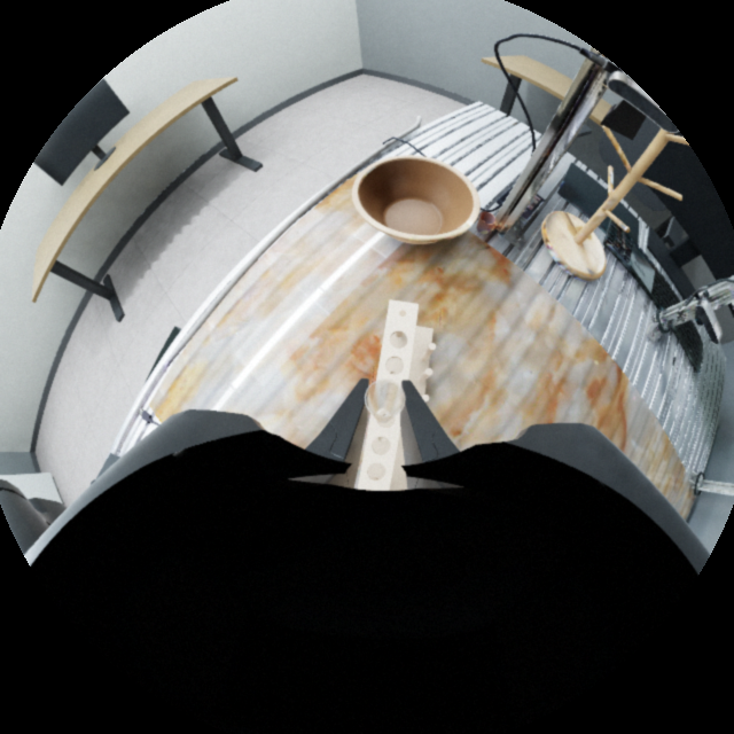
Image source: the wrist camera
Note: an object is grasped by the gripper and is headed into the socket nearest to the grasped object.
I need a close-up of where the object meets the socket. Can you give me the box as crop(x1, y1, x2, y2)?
crop(320, 350, 440, 470)
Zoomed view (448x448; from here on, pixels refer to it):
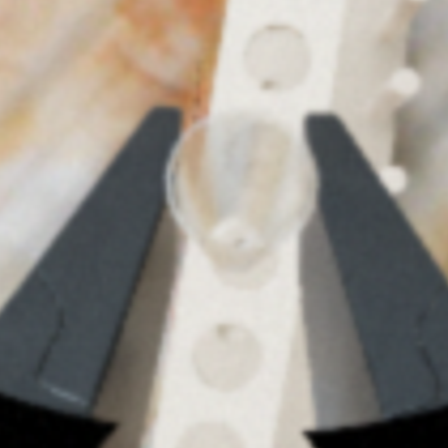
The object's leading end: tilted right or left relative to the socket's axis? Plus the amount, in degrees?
Left, 1°
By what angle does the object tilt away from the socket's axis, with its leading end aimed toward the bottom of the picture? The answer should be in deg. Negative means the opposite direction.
3
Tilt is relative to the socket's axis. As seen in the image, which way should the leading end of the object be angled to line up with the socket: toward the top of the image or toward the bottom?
top
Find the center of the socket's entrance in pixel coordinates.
[246, 258]
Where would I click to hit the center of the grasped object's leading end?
[234, 245]
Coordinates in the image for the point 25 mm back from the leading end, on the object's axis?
[234, 241]
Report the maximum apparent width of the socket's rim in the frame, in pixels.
70 px
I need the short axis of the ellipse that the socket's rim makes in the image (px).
69 px
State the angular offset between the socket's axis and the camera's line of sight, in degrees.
2°
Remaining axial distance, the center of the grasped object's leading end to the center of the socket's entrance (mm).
Unclear from nearly end-on: roughly 0 to 5 mm. A side view would settle it.
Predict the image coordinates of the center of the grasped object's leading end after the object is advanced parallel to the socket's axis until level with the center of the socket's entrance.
[234, 245]
